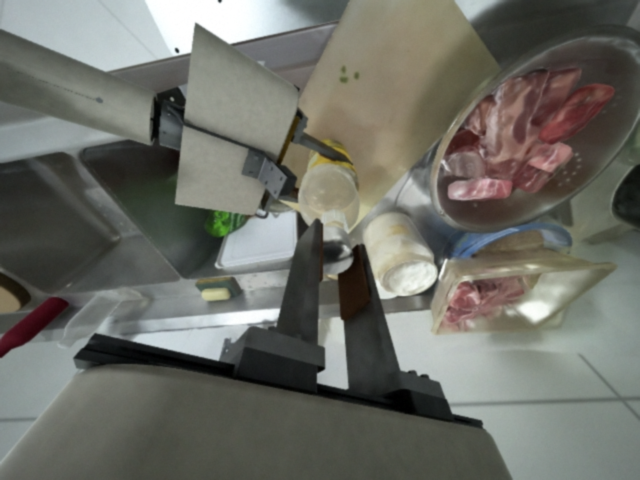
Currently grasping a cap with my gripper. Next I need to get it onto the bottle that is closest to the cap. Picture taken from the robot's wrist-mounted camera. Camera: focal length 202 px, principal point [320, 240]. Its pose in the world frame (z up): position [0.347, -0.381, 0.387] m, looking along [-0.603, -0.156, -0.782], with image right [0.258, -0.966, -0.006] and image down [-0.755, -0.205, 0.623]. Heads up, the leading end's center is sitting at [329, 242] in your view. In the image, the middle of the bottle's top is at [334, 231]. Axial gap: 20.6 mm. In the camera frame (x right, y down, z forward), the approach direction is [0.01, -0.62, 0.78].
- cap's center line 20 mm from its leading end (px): [331, 261]
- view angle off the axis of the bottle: 36°
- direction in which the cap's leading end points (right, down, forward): [-0.01, -0.62, 0.79]
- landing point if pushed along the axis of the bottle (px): [328, 226]

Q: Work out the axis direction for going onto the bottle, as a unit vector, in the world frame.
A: [0.00, 0.00, -1.00]

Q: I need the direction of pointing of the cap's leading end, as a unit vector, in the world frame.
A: [-0.01, 0.02, -1.00]

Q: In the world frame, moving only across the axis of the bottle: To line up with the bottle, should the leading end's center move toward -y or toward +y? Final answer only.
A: -y

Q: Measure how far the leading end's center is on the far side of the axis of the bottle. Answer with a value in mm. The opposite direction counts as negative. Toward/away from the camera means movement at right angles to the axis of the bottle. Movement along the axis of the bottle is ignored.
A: -5

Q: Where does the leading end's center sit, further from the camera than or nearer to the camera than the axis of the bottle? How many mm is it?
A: nearer, 5 mm
